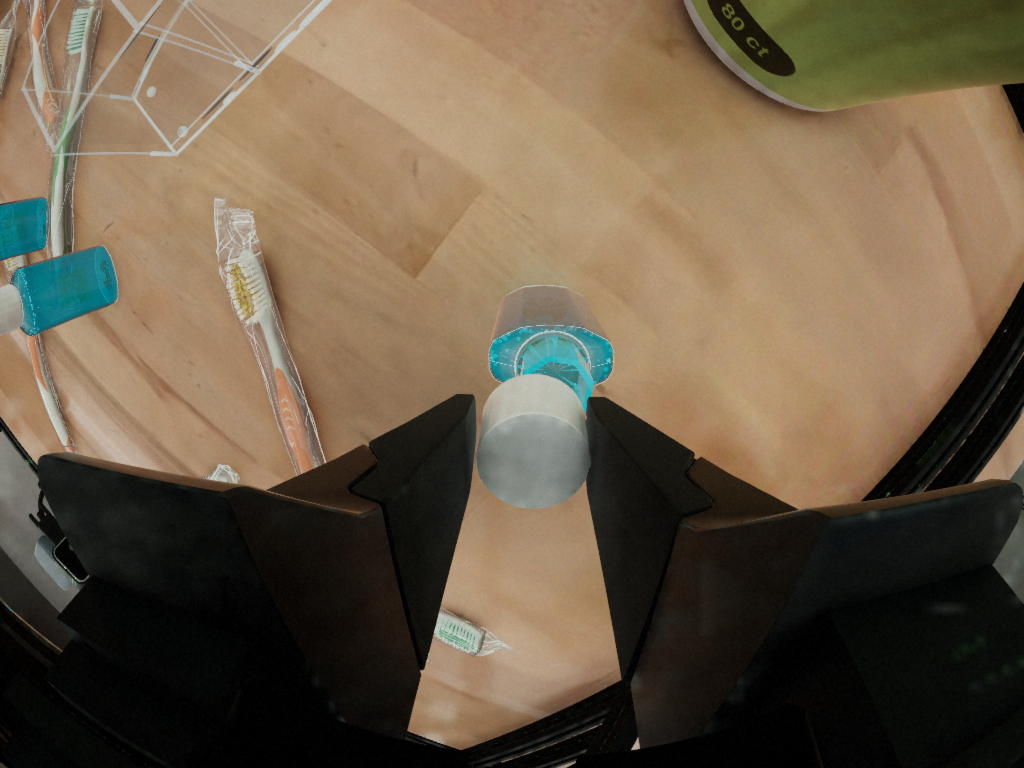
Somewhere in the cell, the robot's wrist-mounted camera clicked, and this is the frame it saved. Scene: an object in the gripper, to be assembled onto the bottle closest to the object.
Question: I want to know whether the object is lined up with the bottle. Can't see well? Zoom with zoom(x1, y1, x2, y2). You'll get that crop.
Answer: zoom(420, 300, 640, 520)
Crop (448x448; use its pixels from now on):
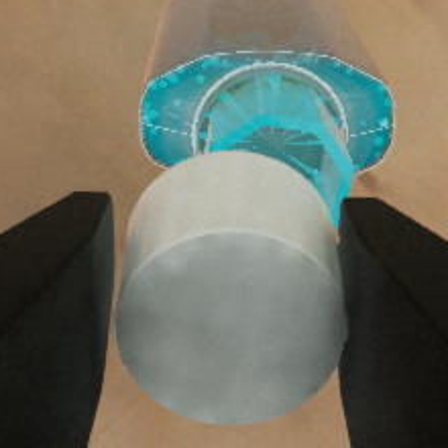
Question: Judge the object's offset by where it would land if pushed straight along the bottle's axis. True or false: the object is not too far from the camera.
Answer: False
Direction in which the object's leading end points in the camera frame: [0.04, -0.38, 0.92]
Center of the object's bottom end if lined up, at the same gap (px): (280, 208)
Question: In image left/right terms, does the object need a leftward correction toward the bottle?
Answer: No
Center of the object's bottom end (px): (230, 246)
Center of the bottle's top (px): (277, 185)
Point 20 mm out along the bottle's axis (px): (288, 268)
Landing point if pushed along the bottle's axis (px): (230, 221)
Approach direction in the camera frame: [0.04, -0.38, 0.92]
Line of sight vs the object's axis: 27°
